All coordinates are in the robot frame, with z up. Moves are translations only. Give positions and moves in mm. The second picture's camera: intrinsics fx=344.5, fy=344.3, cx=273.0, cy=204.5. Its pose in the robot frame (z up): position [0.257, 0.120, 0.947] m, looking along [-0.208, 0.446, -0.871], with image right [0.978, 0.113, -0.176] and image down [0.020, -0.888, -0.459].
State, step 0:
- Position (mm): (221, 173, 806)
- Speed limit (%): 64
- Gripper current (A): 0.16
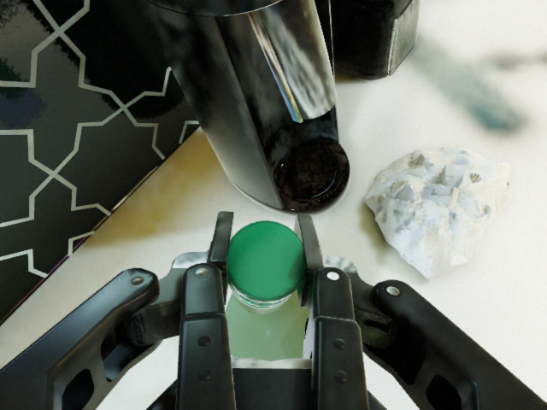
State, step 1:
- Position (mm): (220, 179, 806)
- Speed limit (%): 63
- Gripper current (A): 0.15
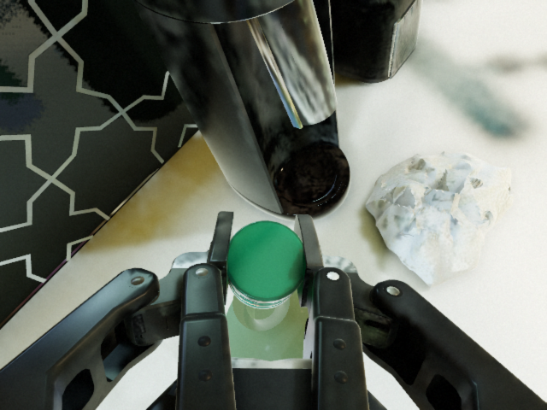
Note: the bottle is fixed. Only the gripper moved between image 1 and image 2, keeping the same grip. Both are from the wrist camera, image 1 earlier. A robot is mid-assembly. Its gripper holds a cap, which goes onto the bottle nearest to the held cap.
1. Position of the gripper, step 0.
(221, 173, 806)
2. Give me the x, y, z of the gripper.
(220, 179, 806)
